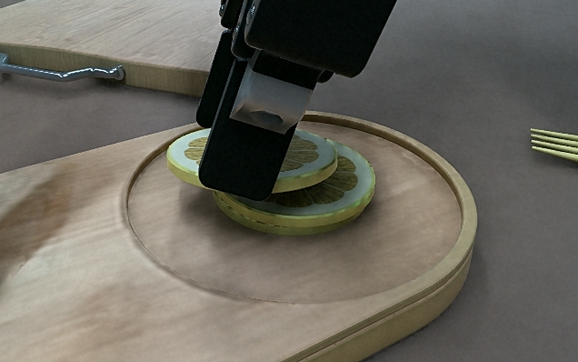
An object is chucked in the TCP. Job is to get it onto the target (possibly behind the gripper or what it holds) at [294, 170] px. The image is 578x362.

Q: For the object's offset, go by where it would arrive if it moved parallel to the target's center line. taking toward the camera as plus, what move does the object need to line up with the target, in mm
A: -11 mm
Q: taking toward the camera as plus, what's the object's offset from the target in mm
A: +11 mm
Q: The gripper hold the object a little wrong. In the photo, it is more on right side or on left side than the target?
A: Left side
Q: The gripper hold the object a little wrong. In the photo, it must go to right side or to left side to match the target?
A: Right side
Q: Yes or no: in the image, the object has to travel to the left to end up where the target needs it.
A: No
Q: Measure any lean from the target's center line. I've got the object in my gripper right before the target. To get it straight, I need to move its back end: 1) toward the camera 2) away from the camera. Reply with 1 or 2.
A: 1
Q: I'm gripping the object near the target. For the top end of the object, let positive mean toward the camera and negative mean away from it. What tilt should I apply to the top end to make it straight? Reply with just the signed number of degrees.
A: 10
